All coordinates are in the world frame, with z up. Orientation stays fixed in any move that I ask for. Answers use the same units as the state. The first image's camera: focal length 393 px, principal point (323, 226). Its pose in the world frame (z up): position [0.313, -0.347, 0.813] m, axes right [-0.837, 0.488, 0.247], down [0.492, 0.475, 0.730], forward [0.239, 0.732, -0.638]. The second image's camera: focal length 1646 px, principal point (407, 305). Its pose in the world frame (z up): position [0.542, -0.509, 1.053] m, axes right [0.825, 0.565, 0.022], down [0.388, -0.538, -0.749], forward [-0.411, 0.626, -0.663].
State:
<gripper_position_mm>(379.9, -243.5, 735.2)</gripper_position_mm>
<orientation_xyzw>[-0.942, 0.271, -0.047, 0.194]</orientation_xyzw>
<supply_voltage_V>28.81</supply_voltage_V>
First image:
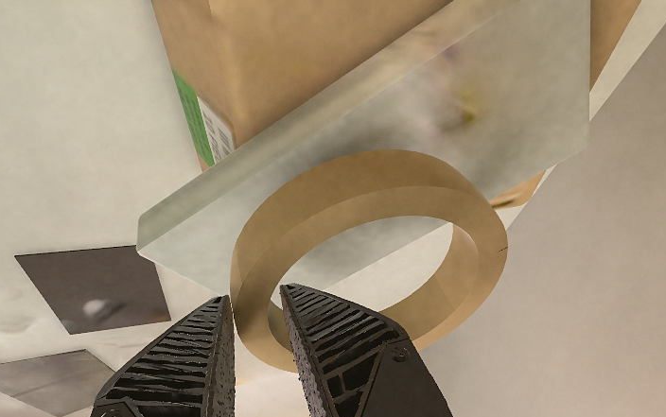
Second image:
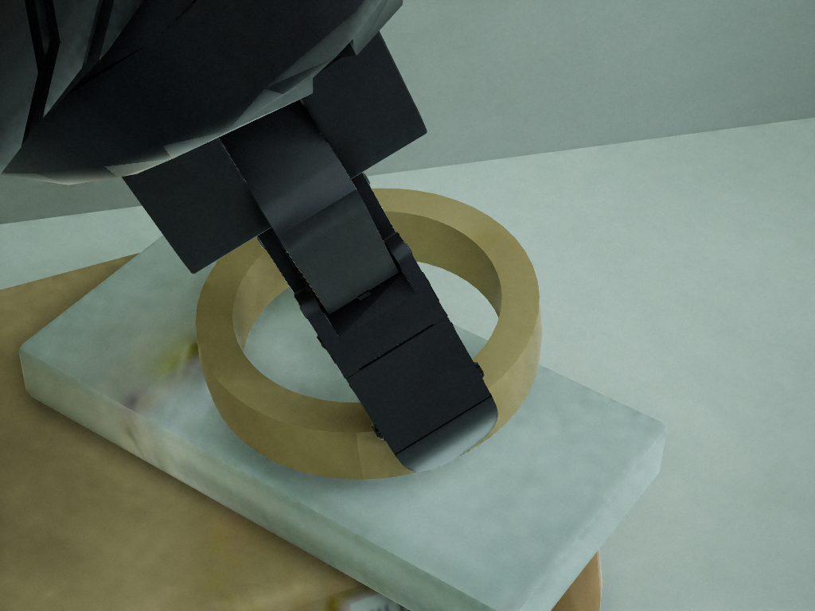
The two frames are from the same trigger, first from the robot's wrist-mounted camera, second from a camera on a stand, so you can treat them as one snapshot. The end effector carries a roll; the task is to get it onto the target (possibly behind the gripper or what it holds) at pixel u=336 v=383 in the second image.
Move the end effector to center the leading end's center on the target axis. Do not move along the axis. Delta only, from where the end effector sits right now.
(-16.2, 4.0, 0.0)
